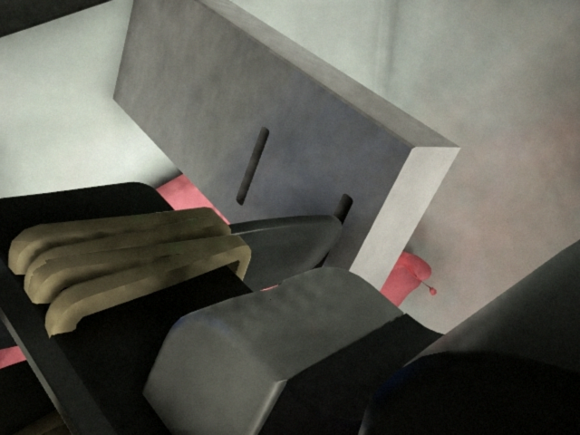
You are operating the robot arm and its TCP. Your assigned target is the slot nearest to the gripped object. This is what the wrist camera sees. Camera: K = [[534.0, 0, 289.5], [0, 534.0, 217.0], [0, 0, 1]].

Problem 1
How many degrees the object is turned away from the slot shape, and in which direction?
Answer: 12° clockwise
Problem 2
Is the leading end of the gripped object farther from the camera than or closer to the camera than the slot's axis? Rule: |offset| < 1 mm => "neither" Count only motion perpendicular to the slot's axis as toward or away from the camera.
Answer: neither
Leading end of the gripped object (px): (328, 245)
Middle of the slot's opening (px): (329, 237)
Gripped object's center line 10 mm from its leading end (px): (293, 252)
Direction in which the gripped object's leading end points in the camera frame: [0.70, -0.09, 0.70]
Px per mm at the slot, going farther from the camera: 3.7
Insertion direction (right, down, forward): [0.72, -0.09, 0.69]
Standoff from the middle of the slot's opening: 1.4 mm
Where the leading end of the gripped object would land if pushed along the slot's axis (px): (332, 244)
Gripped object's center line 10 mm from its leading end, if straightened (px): (292, 252)
